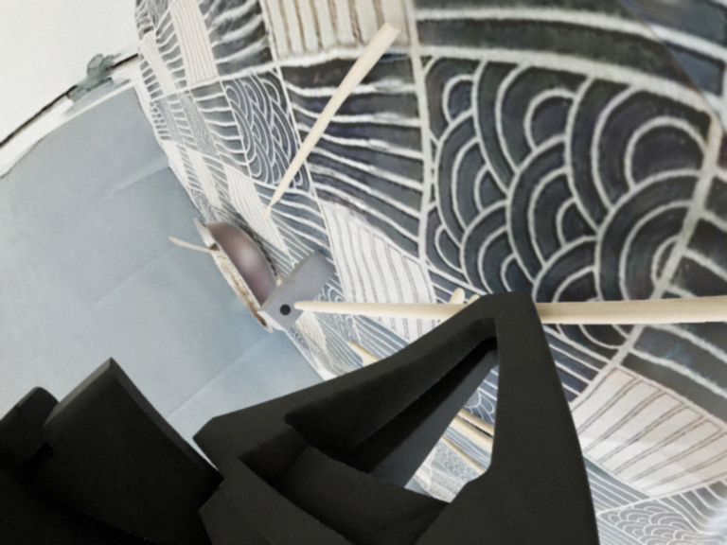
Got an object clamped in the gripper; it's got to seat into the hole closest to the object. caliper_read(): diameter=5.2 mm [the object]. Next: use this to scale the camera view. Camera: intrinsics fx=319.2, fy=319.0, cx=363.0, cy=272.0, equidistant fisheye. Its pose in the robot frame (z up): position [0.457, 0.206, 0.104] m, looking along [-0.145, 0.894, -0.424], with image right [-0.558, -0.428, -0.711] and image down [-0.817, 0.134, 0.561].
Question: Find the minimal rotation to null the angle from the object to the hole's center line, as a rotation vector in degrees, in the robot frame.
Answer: [-8, 0, 10]

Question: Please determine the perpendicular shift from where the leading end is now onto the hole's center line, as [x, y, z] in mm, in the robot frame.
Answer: [0.7, 0.0, 5.1]

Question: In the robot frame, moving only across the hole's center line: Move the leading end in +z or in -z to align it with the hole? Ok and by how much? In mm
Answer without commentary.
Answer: +z, 5.1 mm

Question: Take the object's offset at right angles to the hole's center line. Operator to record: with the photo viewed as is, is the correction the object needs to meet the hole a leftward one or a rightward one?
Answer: Leftward

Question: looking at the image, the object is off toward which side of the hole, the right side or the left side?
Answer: the right side

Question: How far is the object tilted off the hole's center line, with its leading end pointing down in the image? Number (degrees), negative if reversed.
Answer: -3

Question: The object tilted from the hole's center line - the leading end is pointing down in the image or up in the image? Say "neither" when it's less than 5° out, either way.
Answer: neither

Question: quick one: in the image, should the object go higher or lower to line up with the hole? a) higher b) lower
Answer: b

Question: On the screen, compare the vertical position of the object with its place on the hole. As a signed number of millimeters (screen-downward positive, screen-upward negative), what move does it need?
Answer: +2.6 mm

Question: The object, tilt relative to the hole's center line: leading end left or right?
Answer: Left

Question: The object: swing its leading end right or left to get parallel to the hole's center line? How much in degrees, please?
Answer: Right, 13°

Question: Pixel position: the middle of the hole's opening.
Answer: [285, 309]

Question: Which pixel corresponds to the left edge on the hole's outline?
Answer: [279, 309]

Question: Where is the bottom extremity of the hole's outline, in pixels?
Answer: [285, 315]

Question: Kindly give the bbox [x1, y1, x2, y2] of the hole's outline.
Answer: [280, 304, 290, 315]

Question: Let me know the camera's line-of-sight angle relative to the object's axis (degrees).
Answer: 26°

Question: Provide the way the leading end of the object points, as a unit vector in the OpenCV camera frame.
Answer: [-0.61, 0.06, 0.79]

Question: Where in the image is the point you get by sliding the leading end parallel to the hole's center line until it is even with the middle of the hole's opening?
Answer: [292, 305]

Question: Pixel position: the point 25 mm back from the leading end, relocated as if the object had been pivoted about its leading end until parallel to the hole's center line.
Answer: [308, 303]
